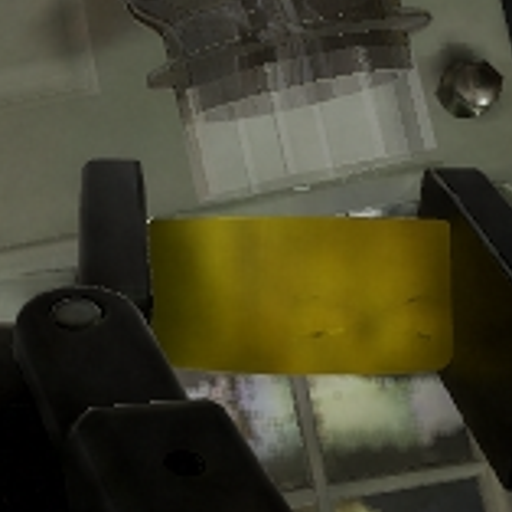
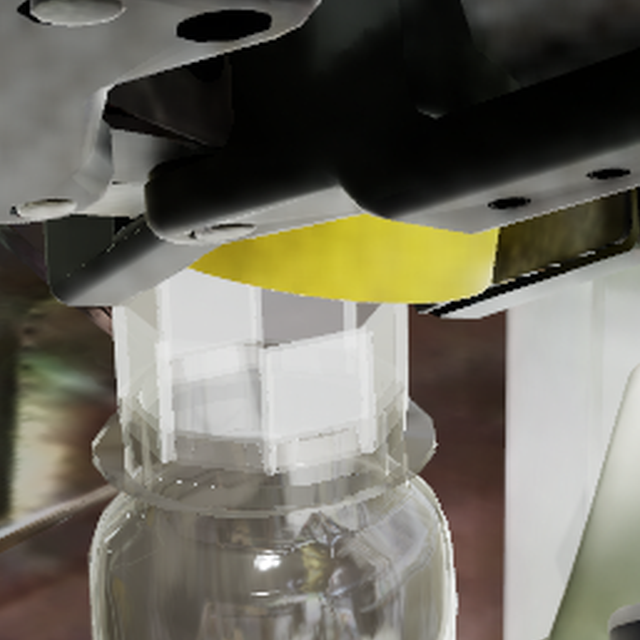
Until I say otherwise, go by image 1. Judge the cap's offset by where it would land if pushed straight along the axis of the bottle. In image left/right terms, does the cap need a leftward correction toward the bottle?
No
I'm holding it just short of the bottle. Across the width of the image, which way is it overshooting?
To the left.
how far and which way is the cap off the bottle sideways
3.2 mm left
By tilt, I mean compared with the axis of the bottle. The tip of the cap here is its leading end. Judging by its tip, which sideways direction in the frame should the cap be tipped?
Left
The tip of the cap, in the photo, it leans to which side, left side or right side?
right
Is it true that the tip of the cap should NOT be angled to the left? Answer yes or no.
no
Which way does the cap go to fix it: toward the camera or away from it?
Away from the camera, 5.0 mm.
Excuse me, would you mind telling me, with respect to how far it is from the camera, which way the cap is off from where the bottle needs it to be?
Too near the camera
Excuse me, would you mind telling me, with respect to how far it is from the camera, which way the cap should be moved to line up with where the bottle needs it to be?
Farther from the camera
